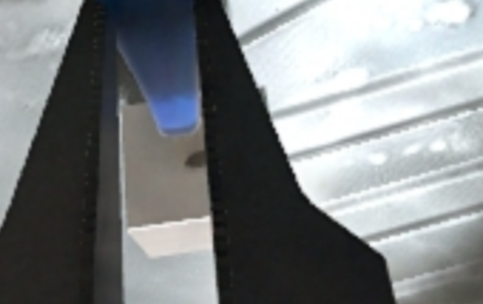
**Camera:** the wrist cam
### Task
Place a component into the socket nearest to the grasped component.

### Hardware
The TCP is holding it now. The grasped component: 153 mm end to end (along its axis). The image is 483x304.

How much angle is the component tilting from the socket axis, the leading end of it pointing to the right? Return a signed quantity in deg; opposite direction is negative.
-1

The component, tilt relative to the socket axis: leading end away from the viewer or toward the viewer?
away

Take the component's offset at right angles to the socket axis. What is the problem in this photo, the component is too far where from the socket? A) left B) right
A

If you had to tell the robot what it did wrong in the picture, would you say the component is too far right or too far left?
I'd say it's too far left.

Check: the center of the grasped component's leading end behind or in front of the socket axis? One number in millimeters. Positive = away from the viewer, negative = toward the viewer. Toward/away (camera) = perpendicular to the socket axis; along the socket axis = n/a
0.0
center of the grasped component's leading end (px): (178, 125)
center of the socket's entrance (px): (206, 141)
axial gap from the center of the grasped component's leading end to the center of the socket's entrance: 17.2 mm
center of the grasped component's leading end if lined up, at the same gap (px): (202, 118)
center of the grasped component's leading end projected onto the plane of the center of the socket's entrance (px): (185, 147)
